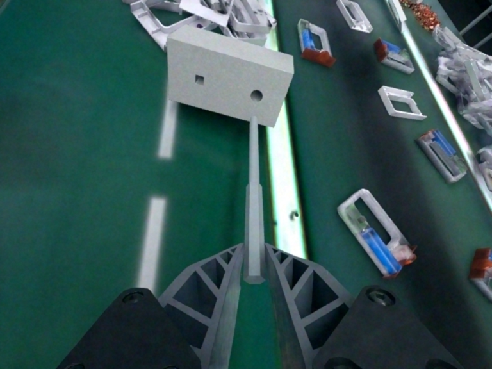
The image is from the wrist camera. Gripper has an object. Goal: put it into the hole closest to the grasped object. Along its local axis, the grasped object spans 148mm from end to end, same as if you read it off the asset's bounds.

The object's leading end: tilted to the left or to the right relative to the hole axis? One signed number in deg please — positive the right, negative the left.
-6

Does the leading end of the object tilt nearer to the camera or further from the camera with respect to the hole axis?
Further

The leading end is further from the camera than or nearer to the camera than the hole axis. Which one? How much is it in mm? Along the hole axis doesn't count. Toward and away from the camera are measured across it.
Further, 8.9 mm

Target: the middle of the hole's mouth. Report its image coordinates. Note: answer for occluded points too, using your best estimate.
(256, 96)

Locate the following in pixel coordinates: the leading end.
(253, 119)

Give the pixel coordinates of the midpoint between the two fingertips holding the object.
(254, 247)

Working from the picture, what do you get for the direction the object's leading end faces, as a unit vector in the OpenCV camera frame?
[0.02, -0.70, 0.72]

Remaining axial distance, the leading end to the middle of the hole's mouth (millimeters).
29.4 mm

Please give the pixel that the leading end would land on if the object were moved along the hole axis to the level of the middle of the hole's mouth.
(256, 104)
